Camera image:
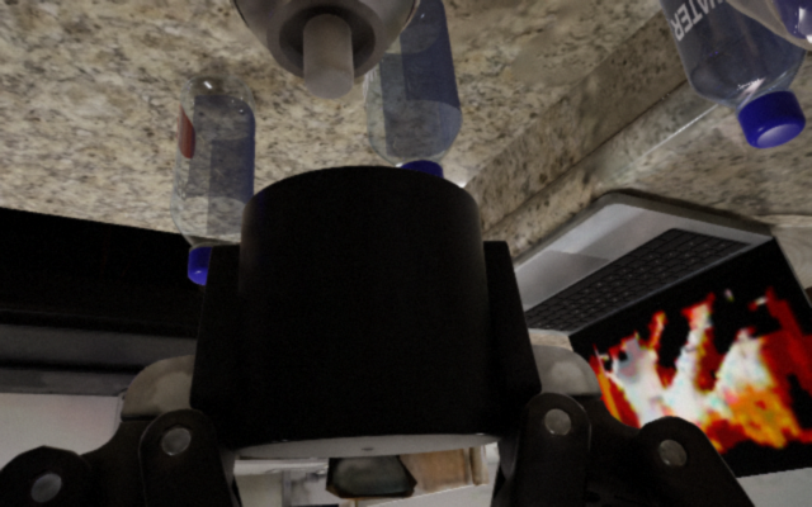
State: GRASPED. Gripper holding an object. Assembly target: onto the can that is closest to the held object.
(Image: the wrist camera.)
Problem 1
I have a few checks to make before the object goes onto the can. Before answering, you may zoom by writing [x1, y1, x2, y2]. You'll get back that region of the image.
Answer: [110, 0, 530, 420]
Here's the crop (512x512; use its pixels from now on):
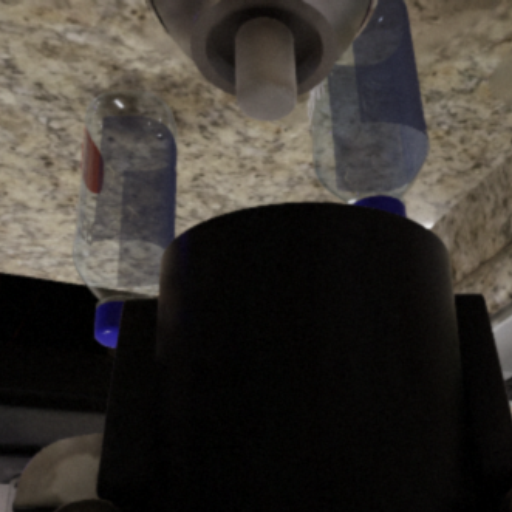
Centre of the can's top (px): (267, 104)
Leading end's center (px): (307, 272)
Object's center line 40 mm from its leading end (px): (313, 499)
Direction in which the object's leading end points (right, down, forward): [-0.05, -0.93, 0.37]
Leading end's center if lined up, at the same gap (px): (274, 266)
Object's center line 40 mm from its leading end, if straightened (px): (321, 495)
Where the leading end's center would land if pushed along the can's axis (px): (297, 113)
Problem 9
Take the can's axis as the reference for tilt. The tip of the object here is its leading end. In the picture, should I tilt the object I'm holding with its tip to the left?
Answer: Yes
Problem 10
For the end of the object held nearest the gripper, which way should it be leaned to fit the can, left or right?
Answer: right
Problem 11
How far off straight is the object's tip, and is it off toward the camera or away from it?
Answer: 3.8°, toward the camera
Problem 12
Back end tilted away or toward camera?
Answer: away
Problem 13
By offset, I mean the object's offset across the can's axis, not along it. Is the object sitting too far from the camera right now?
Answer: Yes
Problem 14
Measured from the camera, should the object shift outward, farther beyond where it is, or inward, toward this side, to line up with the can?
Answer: Inward
